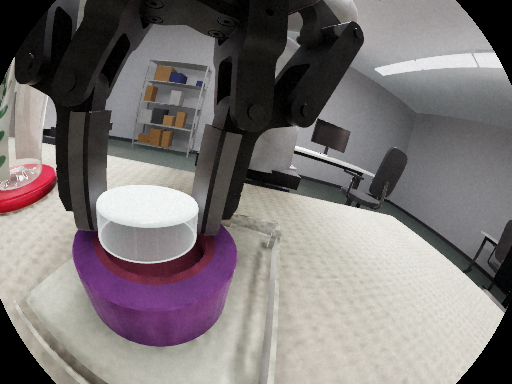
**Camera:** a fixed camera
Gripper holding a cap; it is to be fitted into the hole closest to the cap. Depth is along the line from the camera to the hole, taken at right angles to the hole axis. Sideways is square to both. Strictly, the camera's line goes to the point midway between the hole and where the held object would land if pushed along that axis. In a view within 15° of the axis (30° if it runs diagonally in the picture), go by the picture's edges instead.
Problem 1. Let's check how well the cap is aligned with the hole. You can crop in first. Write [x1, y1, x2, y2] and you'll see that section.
[30, 140, 260, 370]
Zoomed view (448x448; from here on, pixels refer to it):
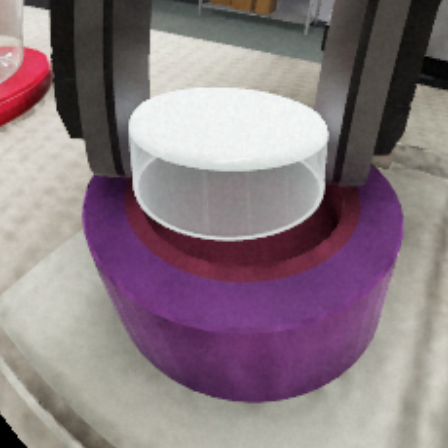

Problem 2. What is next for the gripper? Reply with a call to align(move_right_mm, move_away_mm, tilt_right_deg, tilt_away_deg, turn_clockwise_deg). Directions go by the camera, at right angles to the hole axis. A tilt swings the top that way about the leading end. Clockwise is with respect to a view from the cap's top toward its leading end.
align(2.7, 3.5, 0, -6, 0)
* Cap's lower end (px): [228, 179]
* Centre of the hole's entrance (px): [241, 186]
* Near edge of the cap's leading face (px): [229, 240]
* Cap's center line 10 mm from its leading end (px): [228, 130]
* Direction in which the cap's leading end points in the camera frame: [-0.20, 0.95, 0.23]
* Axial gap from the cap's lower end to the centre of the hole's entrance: 4.2 mm
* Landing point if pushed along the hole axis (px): [229, 197]
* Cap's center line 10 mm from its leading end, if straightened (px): [228, 132]
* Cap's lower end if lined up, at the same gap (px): [241, 169]
